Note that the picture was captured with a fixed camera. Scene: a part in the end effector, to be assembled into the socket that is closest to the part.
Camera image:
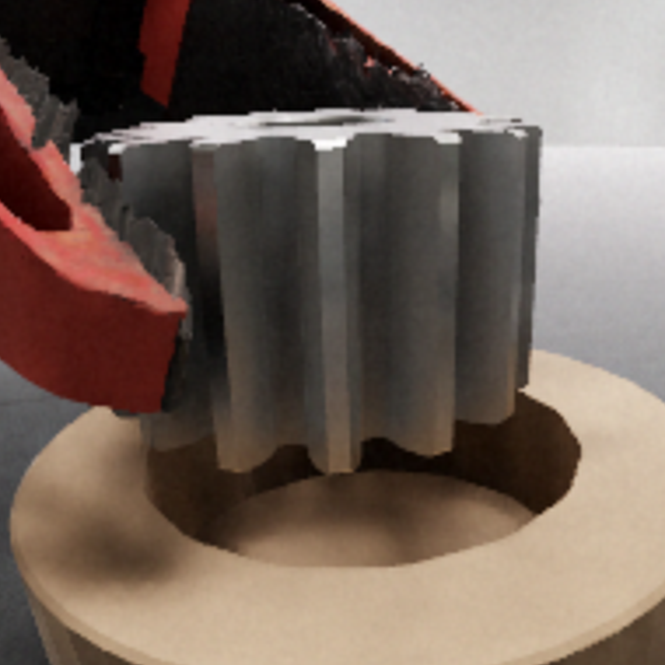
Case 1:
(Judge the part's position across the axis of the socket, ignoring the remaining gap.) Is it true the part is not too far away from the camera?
No
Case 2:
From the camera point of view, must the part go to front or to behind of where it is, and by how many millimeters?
To front, 2.5 mm
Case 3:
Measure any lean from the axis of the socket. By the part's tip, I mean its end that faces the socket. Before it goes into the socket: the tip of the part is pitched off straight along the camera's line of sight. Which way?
Away from the lens
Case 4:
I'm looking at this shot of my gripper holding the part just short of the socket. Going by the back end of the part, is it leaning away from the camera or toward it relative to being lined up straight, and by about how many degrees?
Toward the camera, 1.7°
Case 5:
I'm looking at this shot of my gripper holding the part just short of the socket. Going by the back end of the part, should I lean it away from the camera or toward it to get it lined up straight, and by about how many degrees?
Away from the camera, 1.7°
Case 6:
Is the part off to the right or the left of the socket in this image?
The left
